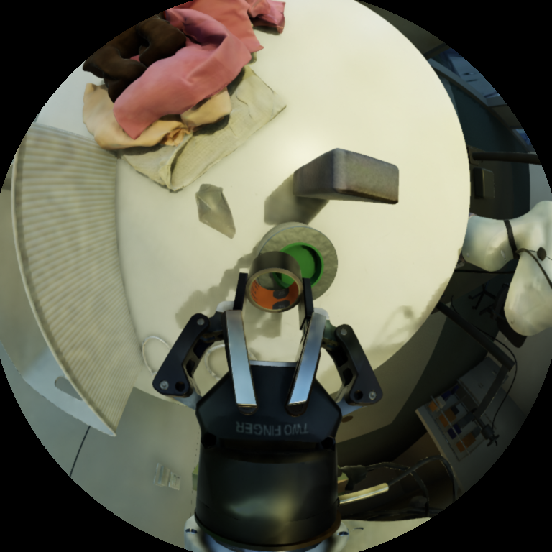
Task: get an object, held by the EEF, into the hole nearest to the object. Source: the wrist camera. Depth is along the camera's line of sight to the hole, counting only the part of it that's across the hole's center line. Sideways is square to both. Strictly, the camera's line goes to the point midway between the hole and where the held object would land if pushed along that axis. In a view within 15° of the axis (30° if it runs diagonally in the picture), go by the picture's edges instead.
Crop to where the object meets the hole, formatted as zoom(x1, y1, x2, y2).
zoom(210, 170, 370, 330)
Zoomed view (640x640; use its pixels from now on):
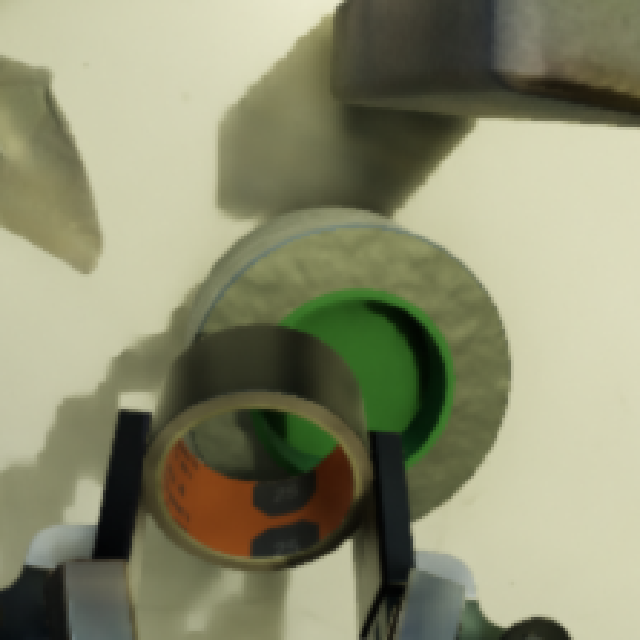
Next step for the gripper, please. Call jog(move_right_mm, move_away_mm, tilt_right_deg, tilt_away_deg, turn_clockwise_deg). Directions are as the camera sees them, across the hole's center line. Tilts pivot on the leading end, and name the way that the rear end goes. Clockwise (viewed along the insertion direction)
jog(22.9, 17.0, 11, -10, 0)
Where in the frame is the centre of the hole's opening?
[354, 393]
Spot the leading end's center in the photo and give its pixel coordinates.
[260, 415]
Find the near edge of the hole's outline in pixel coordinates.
[318, 307]
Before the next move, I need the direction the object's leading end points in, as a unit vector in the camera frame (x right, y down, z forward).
[0.01, -0.58, 0.81]
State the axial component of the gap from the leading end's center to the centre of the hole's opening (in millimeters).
29.8
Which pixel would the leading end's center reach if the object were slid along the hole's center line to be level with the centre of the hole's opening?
[249, 373]
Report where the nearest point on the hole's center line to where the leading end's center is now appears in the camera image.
[381, 437]
